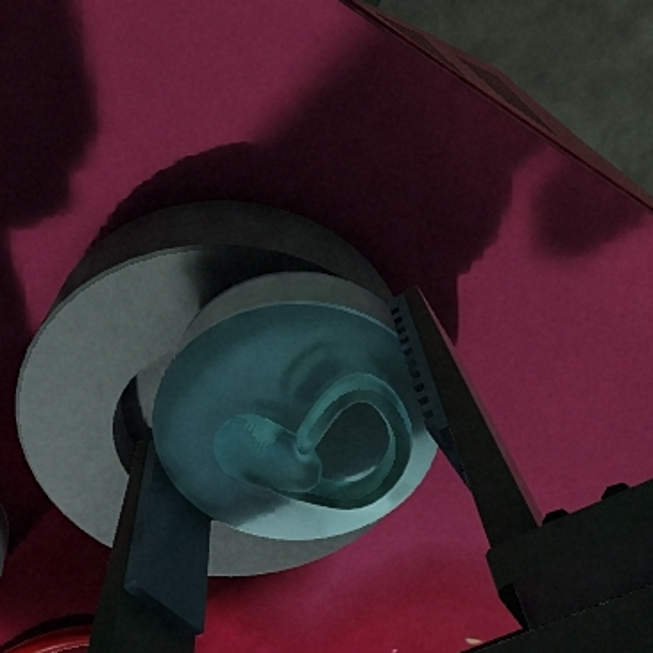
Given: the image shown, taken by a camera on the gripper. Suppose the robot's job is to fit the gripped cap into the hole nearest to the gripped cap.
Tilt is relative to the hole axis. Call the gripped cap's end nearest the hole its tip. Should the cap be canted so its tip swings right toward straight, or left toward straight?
Left
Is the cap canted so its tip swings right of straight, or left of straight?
Right
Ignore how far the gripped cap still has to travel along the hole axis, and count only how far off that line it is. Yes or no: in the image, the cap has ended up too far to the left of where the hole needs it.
No
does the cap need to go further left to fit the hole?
yes
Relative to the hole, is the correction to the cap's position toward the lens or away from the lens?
Away from the lens
